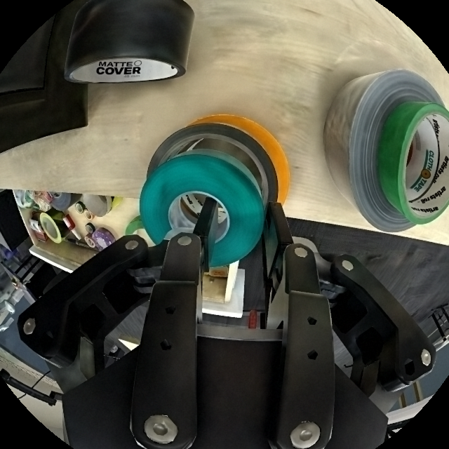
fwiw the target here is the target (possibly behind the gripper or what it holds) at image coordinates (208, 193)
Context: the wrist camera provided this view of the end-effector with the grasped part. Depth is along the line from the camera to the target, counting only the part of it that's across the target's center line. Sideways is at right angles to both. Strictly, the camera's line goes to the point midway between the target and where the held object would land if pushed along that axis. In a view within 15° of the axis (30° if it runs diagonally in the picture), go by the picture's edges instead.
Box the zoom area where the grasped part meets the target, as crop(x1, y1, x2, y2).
crop(130, 130, 300, 300)
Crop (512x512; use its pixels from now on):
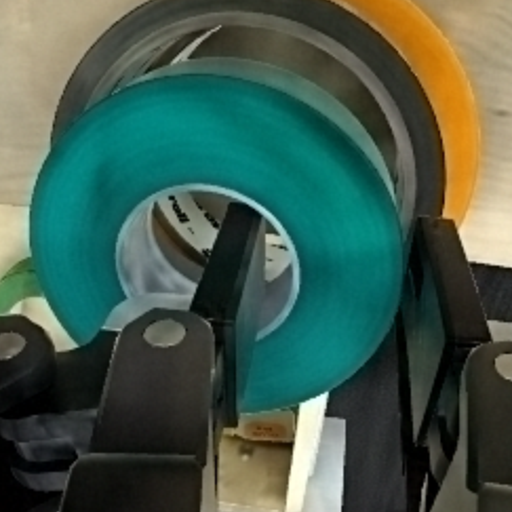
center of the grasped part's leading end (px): [224, 226]
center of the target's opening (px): [237, 191]
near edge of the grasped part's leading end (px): [302, 75]
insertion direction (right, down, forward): [0.12, -0.52, 0.85]
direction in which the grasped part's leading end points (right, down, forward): [0.09, -0.52, 0.85]
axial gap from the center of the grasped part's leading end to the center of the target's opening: 1.08 cm
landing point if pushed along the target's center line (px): [234, 206]

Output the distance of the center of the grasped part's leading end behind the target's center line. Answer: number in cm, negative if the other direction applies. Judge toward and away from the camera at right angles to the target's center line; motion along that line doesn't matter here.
0.37

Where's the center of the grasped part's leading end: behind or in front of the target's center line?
behind

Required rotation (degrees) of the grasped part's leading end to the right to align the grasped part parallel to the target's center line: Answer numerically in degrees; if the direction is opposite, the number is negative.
1

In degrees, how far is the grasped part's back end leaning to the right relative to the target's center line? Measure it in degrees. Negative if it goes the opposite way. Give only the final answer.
1
